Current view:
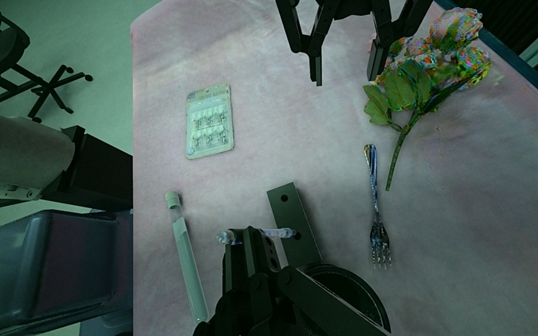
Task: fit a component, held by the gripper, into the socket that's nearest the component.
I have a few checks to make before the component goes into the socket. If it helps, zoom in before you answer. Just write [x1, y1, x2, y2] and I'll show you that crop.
[260, 180, 360, 280]
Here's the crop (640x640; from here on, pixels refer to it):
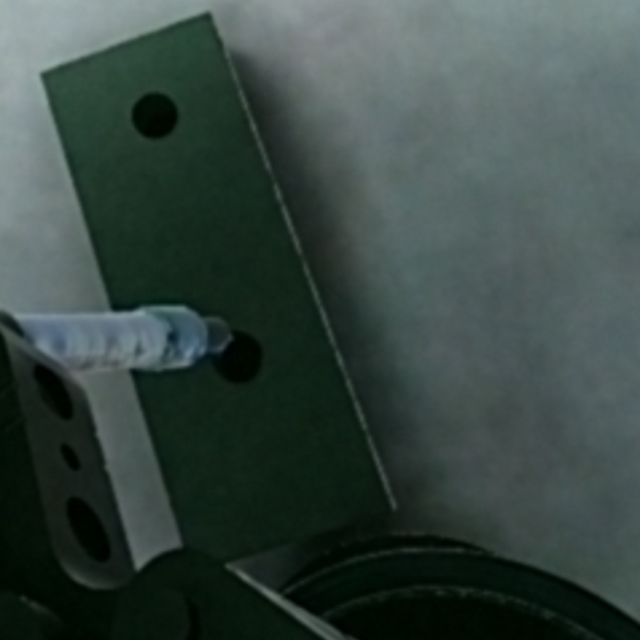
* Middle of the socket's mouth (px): (236, 356)
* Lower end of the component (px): (217, 333)
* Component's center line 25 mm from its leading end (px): (170, 337)
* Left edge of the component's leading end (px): (202, 334)
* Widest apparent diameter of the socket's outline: 54 px
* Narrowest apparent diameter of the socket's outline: 51 px
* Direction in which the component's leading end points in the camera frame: [0.44, 0.25, 0.86]
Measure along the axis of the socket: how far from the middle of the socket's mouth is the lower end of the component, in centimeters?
Can't tell exactly when looking along the axis: about 2.50 to 5.50 cm. A side view would help.
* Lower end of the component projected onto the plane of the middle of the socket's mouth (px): (234, 344)
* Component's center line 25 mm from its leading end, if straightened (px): (200, 323)
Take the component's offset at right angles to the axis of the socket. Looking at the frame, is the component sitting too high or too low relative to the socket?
Too high
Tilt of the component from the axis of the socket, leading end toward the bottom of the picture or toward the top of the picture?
Up
